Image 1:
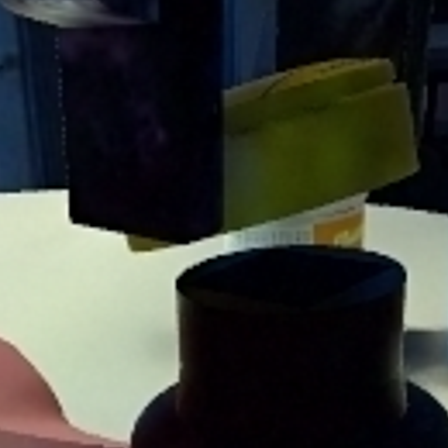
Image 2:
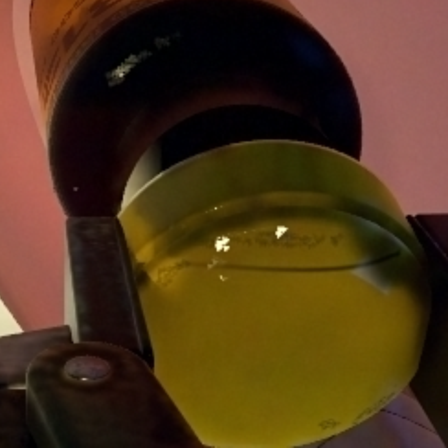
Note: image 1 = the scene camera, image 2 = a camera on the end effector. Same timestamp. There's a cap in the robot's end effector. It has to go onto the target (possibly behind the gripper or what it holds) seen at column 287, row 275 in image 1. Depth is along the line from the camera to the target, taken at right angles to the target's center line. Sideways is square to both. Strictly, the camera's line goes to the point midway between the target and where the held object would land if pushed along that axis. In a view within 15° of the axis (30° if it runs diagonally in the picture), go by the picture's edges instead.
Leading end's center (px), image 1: [267, 210]
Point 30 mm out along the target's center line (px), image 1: [286, 52]
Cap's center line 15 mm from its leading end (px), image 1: [241, 103]
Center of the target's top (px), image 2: [237, 214]
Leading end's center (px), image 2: [252, 264]
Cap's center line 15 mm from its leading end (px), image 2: [276, 347]
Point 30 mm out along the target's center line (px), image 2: [286, 321]
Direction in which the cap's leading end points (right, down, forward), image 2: [-0.04, -0.55, 0.83]
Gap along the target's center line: 9.2 mm
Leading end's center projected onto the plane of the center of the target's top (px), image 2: [239, 234]
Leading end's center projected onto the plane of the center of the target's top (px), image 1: [268, 273]
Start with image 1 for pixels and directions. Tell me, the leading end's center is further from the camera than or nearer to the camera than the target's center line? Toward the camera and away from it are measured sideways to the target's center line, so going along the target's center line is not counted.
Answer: Further
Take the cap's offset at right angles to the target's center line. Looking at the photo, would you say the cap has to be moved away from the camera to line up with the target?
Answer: No
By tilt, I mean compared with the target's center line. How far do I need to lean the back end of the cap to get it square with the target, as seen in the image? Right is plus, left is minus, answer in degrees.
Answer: 13°
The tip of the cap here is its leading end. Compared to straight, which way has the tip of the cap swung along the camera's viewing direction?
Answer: Toward the camera
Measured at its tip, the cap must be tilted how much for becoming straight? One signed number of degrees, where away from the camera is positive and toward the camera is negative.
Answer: +9°
